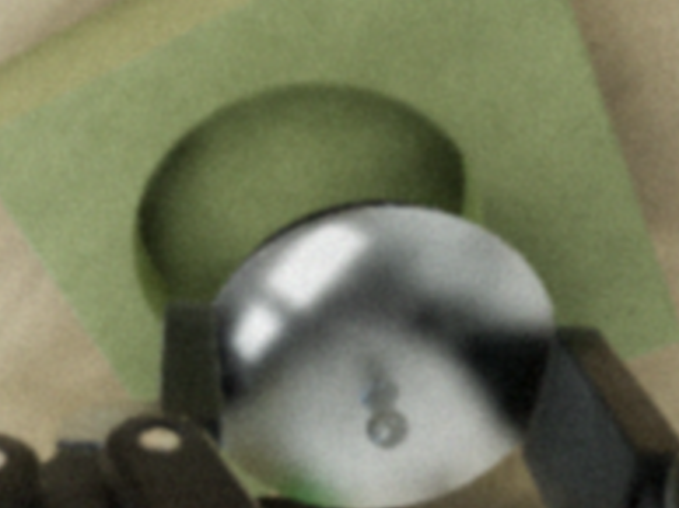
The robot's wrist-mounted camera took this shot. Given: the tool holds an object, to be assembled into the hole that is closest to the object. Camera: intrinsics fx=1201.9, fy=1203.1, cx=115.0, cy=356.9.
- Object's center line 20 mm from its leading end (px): (385, 420)
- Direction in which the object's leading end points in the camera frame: [0.05, -0.53, 0.85]
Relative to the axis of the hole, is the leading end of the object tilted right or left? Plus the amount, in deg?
Left, 1 degree
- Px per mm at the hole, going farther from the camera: 5.5
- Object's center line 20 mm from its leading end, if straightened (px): (384, 425)
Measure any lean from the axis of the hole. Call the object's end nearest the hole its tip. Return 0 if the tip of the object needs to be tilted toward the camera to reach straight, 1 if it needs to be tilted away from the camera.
0
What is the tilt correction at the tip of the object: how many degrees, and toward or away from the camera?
2° toward the camera
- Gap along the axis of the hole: 20 mm
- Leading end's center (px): (366, 342)
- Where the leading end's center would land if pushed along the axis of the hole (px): (350, 271)
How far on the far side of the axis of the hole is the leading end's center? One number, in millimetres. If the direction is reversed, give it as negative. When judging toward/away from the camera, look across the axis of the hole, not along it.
6
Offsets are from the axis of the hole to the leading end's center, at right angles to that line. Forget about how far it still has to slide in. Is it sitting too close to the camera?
No
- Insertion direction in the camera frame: [0.05, -0.57, 0.82]
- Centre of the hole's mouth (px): (305, 246)
